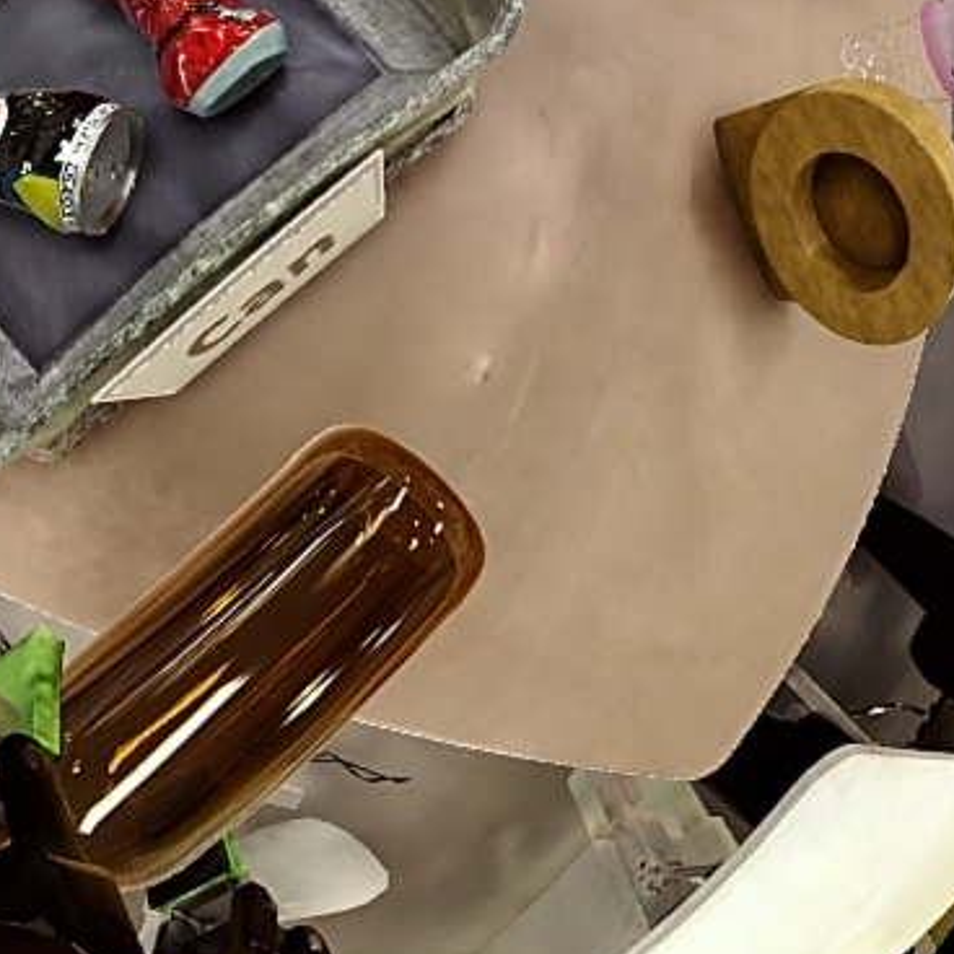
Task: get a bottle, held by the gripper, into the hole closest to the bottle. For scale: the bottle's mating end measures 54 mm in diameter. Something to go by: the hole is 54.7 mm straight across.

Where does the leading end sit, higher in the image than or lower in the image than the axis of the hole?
Higher

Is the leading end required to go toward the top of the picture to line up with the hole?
No

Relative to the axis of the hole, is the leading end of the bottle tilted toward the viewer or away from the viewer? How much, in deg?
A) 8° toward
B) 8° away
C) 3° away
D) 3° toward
B

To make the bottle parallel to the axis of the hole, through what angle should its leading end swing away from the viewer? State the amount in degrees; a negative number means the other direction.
-8

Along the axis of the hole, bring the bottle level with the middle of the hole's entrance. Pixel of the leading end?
(817, 213)

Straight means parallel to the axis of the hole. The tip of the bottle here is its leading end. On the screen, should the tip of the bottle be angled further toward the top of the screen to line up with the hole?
No

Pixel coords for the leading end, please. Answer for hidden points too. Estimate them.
(411, 496)

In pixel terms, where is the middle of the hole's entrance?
(848, 223)

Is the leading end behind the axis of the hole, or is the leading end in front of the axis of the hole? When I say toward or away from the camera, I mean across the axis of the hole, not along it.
Behind

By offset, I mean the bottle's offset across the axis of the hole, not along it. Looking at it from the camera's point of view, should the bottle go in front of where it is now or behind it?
front

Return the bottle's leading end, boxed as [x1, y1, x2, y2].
[339, 420, 490, 565]
